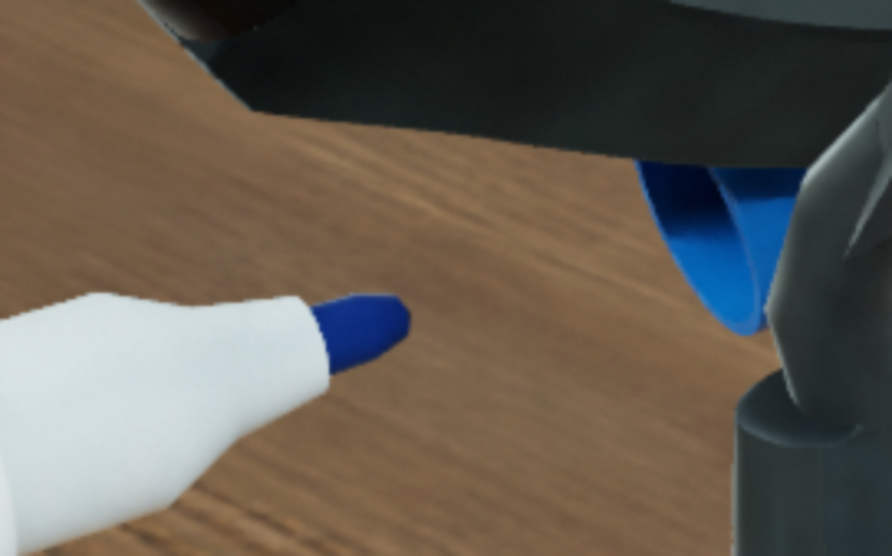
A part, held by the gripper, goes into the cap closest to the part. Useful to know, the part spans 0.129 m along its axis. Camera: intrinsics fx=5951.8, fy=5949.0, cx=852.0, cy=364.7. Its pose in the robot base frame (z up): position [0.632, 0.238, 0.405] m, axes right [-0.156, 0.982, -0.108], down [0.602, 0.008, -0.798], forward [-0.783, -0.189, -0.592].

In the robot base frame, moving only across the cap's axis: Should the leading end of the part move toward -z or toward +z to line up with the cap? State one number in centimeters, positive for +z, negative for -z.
0.0

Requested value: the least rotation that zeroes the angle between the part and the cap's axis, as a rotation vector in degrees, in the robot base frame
[7, 6, 0]

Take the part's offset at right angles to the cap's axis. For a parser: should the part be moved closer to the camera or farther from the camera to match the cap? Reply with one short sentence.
It should be moved closer to the camera.

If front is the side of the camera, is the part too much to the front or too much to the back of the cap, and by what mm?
Too much to the back, 3 mm.

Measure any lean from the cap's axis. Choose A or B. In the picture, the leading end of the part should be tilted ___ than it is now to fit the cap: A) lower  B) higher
B

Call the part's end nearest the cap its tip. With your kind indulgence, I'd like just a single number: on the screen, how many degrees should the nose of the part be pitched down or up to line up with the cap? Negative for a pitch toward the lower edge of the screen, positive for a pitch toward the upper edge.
+7°

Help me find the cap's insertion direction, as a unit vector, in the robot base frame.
[-0.62, 0.78, 0.06]

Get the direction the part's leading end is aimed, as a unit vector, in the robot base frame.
[-0.62, 0.78, -0.10]

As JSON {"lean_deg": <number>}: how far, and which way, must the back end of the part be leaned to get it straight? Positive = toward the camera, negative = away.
{"lean_deg": -5}
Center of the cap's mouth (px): [694, 217]
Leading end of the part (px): [410, 312]
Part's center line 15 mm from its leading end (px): [170, 387]
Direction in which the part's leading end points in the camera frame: [0.87, -0.29, 0.39]
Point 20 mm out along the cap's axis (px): [390, 362]
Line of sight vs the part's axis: 71 degrees
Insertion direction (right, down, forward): [0.86, -0.42, 0.30]

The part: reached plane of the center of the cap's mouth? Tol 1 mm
No
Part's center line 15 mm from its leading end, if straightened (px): [178, 422]
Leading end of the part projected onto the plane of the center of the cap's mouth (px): [665, 192]
